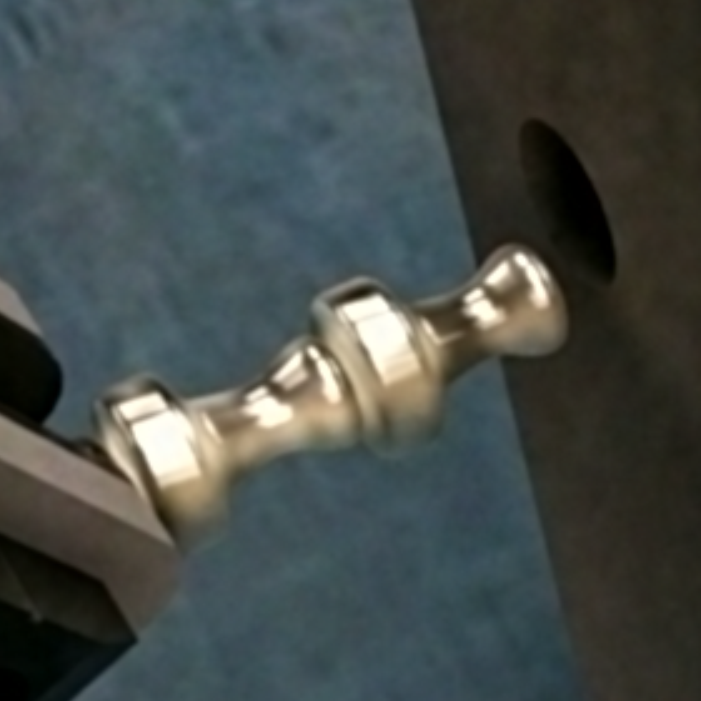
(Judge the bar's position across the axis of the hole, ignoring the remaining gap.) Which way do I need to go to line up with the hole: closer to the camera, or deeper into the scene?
Closer to the camera.

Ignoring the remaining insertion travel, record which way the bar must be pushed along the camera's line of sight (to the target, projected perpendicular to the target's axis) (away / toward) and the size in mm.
Toward, 1.8 mm

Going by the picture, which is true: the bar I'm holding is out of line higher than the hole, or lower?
lower

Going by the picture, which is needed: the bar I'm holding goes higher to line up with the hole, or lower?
higher
